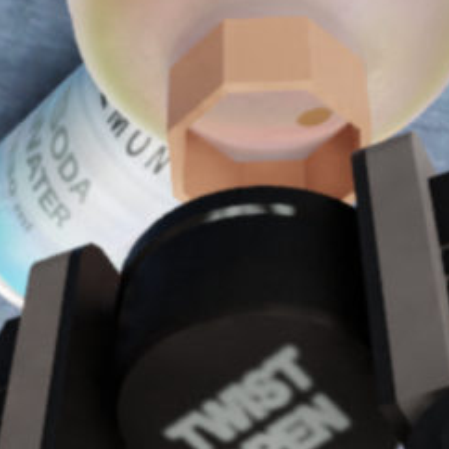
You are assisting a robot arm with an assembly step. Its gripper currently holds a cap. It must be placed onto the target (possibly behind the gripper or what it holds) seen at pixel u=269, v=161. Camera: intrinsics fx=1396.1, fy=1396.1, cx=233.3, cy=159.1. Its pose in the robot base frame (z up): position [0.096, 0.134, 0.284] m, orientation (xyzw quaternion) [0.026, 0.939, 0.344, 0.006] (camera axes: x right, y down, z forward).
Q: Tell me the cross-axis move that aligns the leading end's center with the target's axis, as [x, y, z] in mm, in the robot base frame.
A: [-1.1, 2.8, 0.0]

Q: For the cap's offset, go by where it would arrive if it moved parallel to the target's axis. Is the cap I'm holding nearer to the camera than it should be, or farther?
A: It's nearer than it should be.

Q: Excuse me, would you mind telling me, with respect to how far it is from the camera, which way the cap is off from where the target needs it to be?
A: Too near the camera

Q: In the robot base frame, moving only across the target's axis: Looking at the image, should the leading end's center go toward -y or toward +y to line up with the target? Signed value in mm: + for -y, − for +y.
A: -2.8

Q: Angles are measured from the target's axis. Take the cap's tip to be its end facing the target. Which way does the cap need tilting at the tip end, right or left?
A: Left

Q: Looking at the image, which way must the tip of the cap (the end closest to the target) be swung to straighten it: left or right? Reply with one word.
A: left

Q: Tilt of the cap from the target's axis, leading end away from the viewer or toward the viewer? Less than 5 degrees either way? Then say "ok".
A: ok

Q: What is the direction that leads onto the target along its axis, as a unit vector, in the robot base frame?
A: [0.00, 0.00, -1.00]

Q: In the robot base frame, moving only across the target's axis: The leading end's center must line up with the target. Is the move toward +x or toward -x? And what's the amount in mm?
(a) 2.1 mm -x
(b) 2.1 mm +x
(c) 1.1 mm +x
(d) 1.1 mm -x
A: d

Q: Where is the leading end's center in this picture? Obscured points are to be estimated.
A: [265, 300]

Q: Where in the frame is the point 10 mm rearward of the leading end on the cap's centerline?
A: [265, 367]

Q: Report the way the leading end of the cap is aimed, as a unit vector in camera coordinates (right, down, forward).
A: [0.02, -0.61, 0.79]

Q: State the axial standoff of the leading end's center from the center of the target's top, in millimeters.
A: 26.9 mm

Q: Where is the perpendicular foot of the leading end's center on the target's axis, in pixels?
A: [276, 317]

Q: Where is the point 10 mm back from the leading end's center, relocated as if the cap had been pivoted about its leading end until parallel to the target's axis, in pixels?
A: [268, 369]

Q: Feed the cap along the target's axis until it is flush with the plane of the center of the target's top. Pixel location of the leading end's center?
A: [260, 145]
